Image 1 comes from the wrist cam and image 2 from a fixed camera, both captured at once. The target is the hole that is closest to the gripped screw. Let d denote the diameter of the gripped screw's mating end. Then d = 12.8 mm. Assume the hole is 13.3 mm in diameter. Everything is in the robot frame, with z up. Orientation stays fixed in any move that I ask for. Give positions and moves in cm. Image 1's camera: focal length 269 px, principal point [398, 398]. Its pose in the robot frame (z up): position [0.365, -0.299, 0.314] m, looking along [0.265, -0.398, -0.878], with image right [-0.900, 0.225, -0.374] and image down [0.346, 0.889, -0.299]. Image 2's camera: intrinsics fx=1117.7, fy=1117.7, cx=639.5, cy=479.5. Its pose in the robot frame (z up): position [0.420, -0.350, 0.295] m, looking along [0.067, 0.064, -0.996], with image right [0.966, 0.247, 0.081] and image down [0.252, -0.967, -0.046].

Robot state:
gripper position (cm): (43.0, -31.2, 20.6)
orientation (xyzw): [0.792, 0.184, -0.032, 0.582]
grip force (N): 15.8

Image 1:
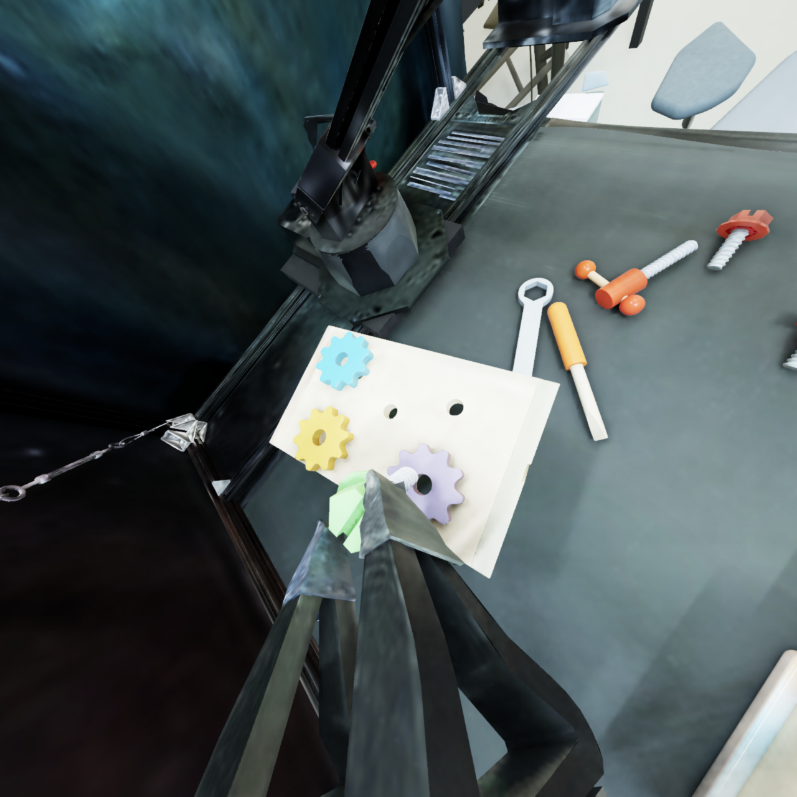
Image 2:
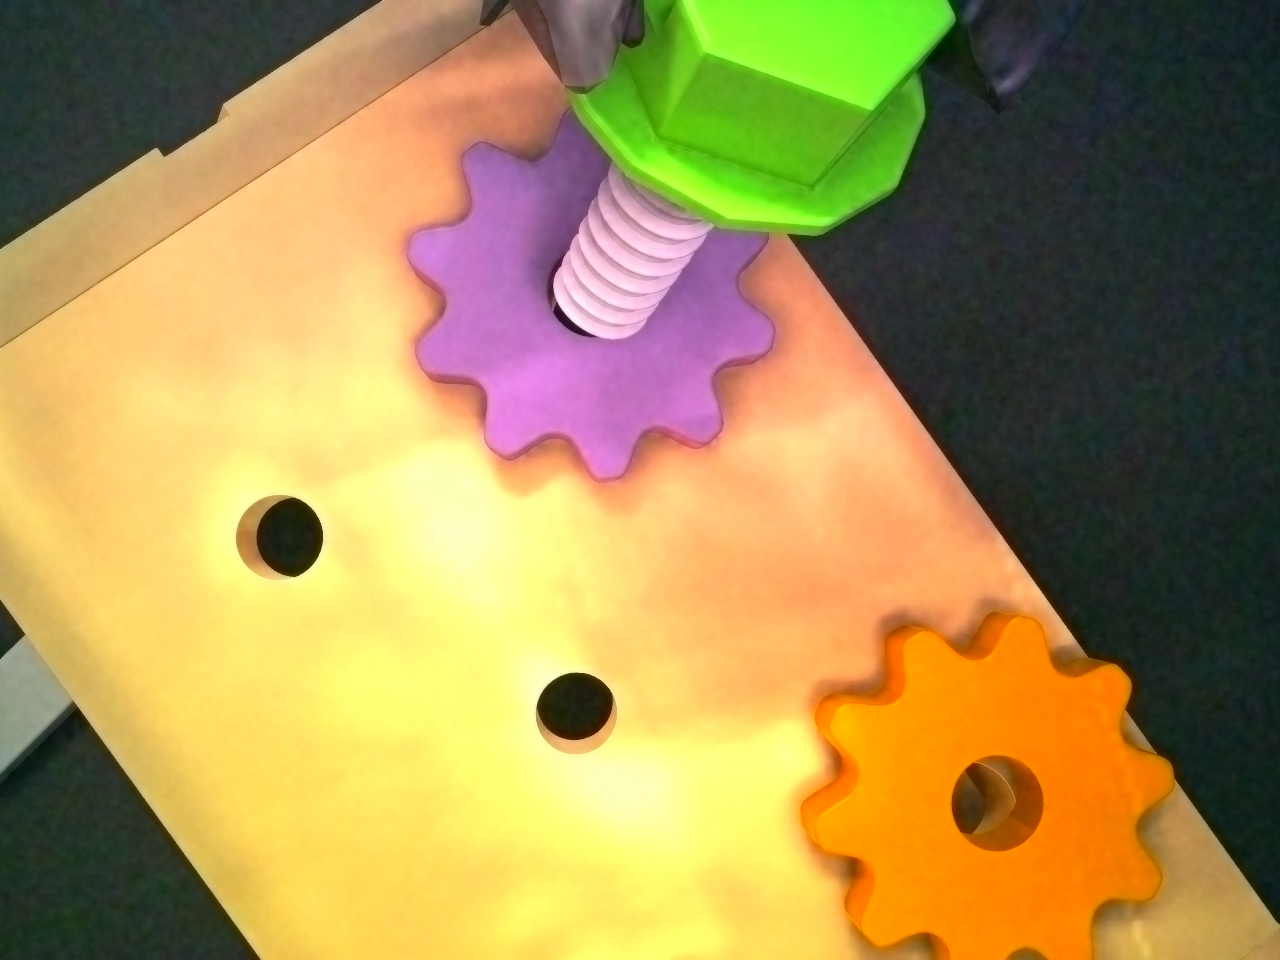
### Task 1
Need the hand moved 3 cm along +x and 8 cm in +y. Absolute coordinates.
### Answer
(46.0, -23.2, 20.6)
